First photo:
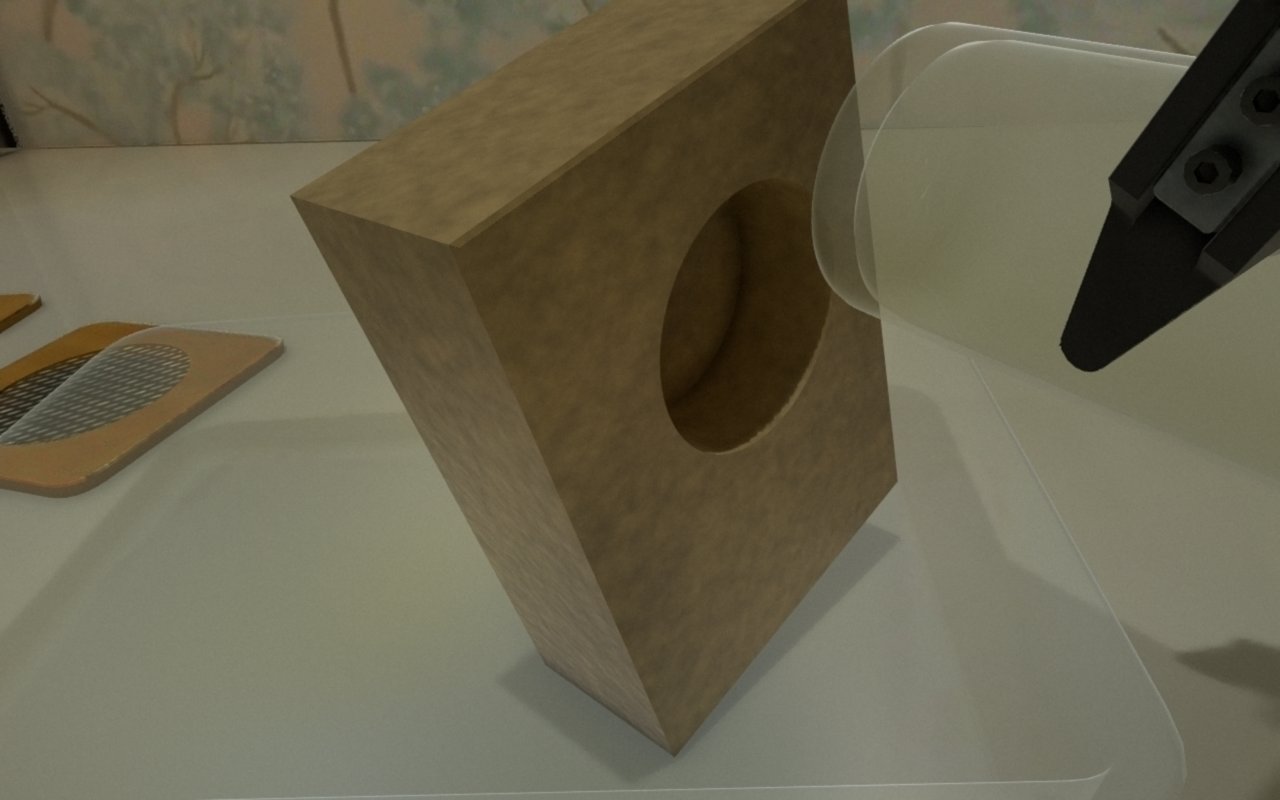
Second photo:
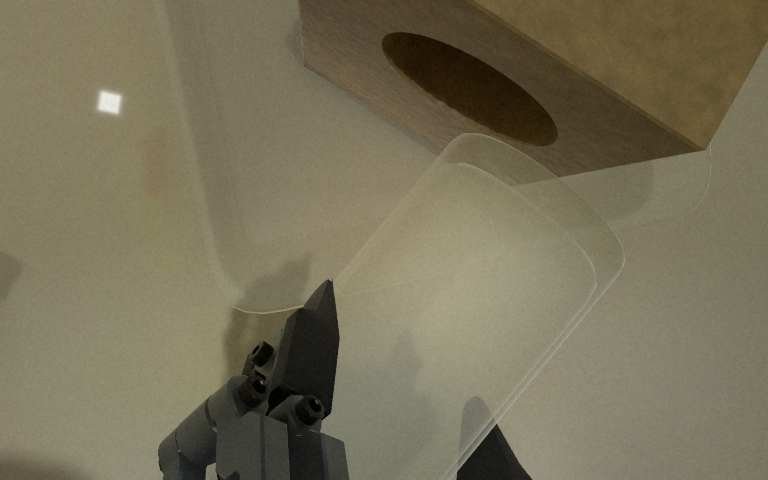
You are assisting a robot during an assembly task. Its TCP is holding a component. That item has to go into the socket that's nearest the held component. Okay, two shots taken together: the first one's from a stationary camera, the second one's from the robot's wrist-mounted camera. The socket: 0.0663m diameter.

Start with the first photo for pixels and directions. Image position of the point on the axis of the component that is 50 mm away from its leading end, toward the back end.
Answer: [1120, 234]
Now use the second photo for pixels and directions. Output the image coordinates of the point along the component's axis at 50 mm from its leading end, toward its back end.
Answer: [434, 324]
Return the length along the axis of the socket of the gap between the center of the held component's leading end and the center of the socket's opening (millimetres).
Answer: 22.1 mm
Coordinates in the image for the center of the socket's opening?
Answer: [467, 93]
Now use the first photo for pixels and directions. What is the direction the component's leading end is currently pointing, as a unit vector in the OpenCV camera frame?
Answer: [-0.61, -0.40, 0.69]
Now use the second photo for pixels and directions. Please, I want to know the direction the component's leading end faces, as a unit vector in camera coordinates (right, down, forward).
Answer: [0.64, -0.77, 0.03]
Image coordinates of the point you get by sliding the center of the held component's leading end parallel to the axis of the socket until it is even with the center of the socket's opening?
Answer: [577, 132]
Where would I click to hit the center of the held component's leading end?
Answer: [541, 195]
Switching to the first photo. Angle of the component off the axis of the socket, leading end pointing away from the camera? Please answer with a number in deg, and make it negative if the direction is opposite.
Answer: 6.9
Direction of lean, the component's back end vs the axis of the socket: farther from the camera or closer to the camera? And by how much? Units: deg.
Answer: closer, 6.9 degrees
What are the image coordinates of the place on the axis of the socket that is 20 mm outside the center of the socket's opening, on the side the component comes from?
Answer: [827, 342]
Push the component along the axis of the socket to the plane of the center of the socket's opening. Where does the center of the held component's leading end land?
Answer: [817, 159]
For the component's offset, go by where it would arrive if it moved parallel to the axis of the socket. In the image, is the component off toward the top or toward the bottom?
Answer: Top
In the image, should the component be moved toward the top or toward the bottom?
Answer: Bottom
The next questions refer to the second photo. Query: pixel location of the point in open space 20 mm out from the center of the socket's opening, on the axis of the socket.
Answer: [437, 144]
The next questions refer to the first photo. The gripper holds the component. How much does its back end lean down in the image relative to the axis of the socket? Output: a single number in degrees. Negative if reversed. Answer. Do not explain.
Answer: 7.0
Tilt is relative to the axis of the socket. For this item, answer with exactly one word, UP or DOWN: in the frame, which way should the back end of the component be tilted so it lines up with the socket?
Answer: UP
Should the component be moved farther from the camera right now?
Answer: No
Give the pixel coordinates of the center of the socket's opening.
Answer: [755, 321]
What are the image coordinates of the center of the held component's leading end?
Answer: [902, 171]
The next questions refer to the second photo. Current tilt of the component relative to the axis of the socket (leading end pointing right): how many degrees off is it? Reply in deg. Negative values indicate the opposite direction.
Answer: 9.8
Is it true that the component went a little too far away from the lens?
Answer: No
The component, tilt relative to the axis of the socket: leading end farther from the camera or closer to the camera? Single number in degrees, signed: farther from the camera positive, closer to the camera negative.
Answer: 0.6
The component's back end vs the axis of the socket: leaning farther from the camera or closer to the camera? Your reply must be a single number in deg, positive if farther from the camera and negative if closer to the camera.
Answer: -0.6
